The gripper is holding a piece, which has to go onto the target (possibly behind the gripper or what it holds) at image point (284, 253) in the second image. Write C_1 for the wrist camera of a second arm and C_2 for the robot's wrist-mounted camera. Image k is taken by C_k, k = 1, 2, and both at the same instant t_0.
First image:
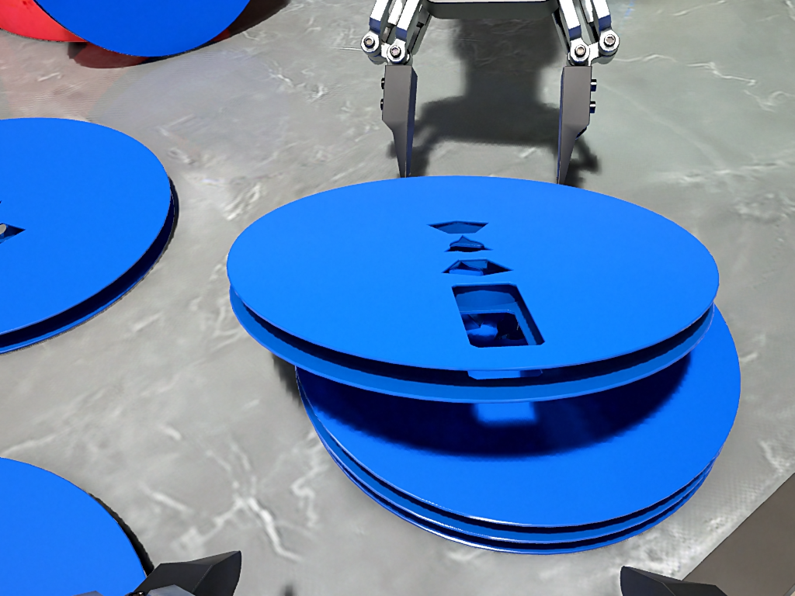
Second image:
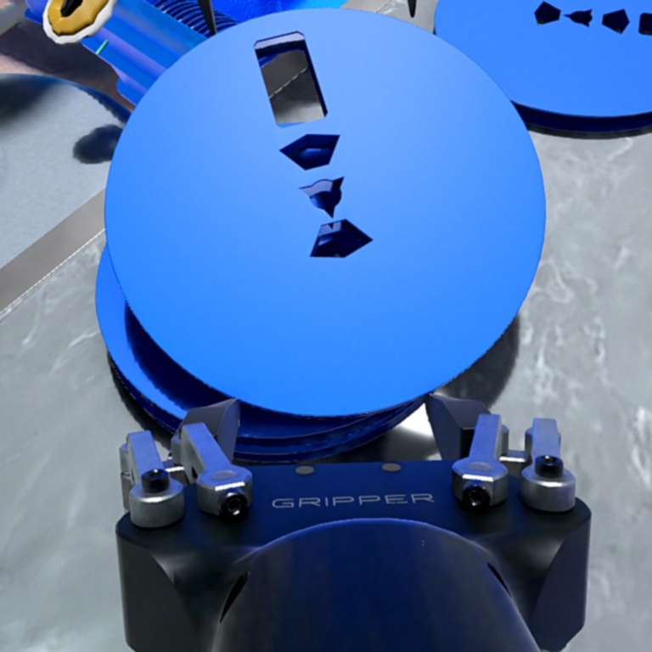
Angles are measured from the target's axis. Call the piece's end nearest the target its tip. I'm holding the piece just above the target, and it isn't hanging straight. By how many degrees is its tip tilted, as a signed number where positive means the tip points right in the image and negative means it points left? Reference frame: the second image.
-2°

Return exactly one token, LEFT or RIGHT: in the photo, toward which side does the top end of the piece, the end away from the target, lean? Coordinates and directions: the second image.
RIGHT

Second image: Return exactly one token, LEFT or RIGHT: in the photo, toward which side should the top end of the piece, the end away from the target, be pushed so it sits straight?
LEFT

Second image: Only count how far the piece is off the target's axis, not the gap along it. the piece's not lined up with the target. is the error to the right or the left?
to the right

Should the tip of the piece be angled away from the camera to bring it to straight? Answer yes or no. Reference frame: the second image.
no

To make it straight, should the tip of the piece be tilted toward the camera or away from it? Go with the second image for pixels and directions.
The tip should be tilted 18° toward the camera.
